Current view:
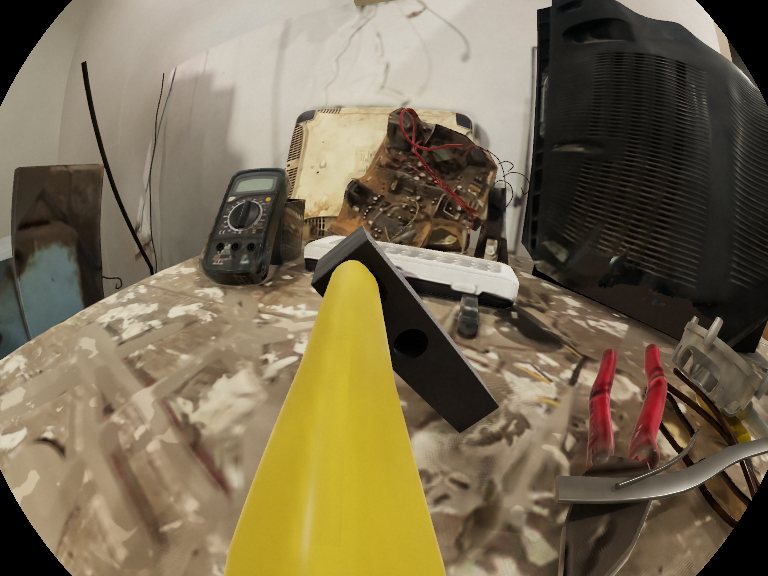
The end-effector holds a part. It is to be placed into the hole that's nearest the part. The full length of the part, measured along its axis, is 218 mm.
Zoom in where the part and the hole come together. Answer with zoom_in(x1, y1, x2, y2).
zoom_in(230, 190, 460, 420)
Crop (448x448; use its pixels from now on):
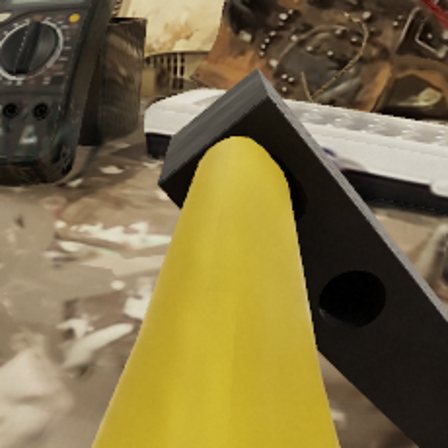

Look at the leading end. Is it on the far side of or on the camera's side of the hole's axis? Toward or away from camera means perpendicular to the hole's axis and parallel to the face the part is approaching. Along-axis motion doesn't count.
Camera's side

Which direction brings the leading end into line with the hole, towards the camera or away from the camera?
Away
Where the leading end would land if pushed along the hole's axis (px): (242, 171)
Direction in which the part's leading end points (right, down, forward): [-0.06, -0.38, 0.92]
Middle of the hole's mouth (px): (260, 196)
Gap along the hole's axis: 2.6 mm
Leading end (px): (243, 176)

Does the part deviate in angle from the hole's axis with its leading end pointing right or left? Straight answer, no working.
Right

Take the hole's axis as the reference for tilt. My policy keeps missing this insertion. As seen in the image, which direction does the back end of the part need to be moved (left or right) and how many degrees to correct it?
Right, 4.1 degrees
